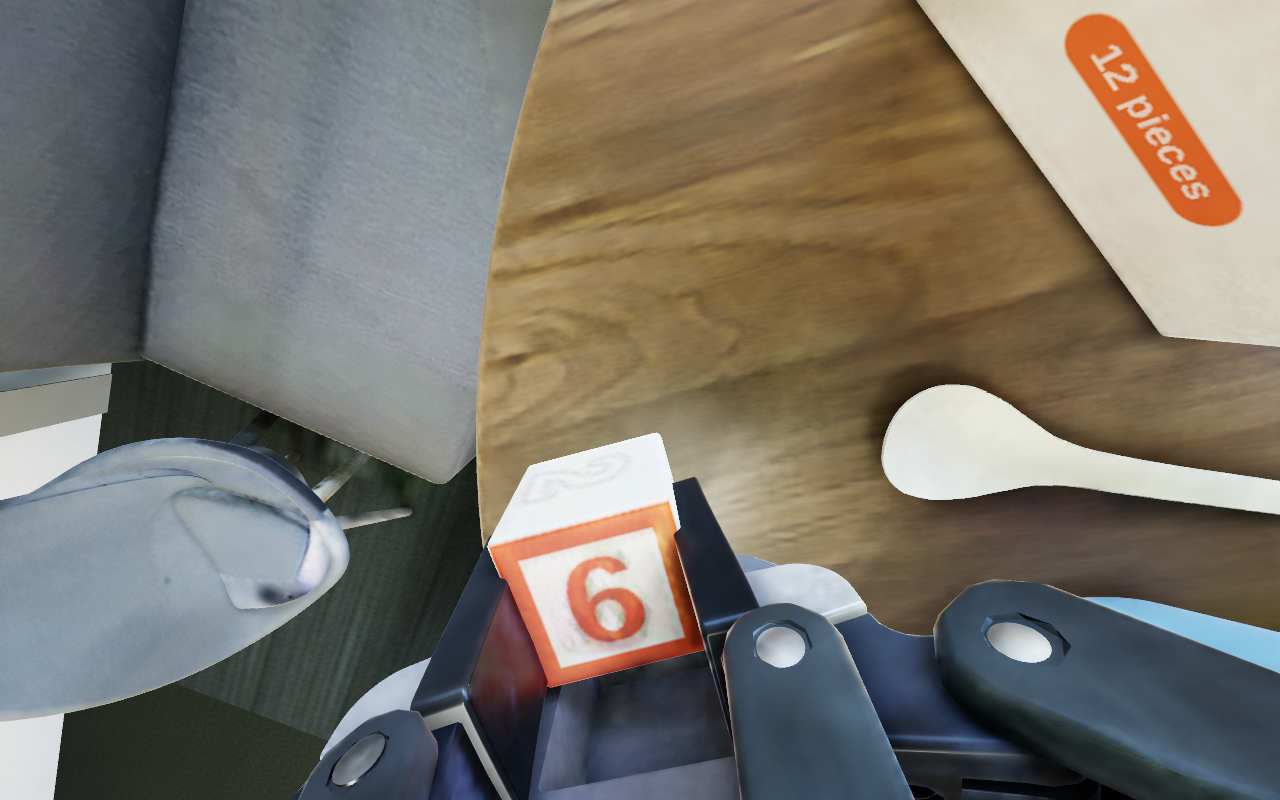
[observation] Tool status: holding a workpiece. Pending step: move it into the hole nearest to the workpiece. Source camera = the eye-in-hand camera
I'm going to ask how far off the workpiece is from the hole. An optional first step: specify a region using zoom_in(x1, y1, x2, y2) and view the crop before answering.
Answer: zoom_in(360, 280, 880, 800)
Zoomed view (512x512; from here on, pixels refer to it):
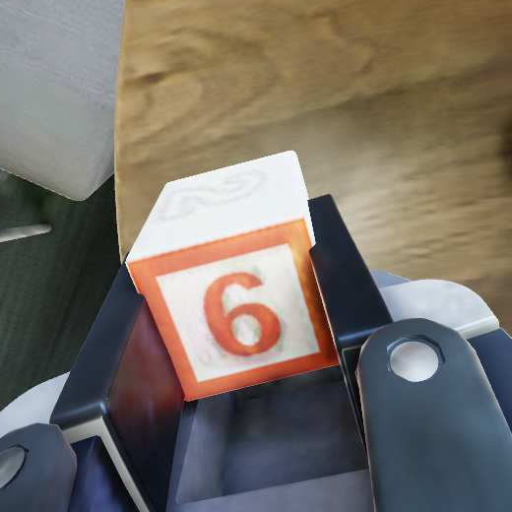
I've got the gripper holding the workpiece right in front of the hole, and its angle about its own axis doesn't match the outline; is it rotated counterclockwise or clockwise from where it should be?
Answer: It's rotated 2° counterclockwise from where it should be.
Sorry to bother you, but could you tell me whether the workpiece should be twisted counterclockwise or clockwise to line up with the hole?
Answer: Clockwise
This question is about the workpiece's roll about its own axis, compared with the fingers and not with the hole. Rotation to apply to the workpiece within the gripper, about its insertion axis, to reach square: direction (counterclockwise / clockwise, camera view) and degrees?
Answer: counterclockwise, 3°
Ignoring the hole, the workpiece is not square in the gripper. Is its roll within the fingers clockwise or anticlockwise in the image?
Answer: Clockwise
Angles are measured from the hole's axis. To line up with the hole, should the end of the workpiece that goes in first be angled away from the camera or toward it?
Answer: toward
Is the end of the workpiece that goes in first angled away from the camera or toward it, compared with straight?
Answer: away
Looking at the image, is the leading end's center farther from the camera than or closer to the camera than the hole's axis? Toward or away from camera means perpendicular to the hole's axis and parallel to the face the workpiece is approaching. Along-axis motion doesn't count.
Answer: Farther
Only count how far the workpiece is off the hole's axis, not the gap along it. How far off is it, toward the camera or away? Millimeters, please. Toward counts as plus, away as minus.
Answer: -11.6 mm
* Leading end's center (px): [265, 323]
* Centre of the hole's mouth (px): [285, 386]
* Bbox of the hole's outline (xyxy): [174, 306, 401, 505]
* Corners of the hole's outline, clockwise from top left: [212, 337], [362, 306], [401, 465], [174, 505]
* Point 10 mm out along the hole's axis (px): [271, 341]
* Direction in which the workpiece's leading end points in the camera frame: [0.26, 0.93, 0.26]
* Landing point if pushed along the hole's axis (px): [272, 344]
